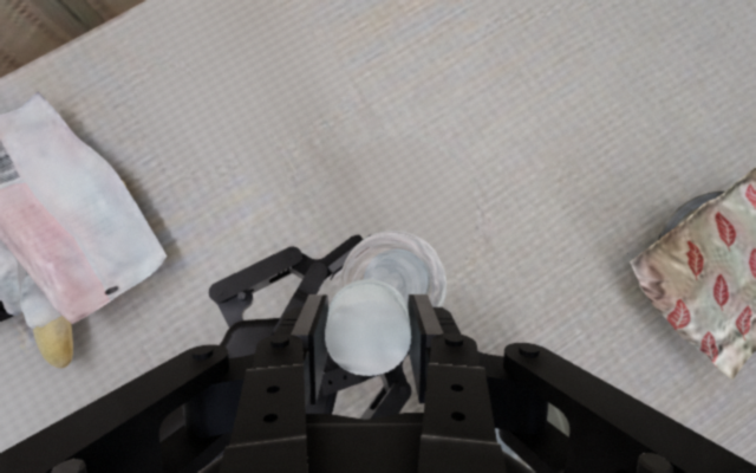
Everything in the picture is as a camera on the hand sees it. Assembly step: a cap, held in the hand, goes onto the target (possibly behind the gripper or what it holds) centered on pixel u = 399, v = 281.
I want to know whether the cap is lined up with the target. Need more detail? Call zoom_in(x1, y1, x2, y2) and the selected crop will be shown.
zoom_in(260, 220, 460, 420)
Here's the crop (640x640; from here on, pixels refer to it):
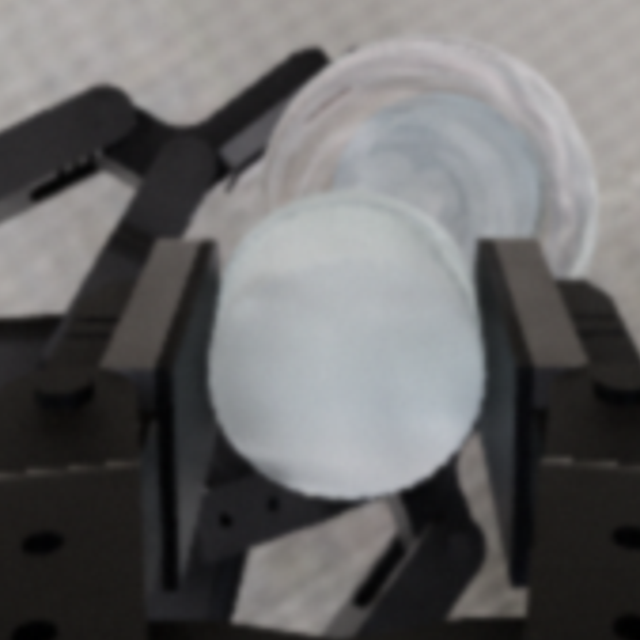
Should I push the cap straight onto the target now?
Not yet. Tilt the cap's rear end 25 deg toward the top of the picture, pivoting on its leading end. Move the cap 13 mm to the right and 14 mm toward the top of the picture. Then slide it straight on.
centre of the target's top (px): (446, 196)
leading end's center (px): (347, 311)
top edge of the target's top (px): (446, 103)
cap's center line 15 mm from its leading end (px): (344, 377)
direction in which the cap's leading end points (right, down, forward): [0.00, -0.29, 0.96]
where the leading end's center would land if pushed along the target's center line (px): (347, 301)
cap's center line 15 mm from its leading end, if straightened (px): (348, 319)
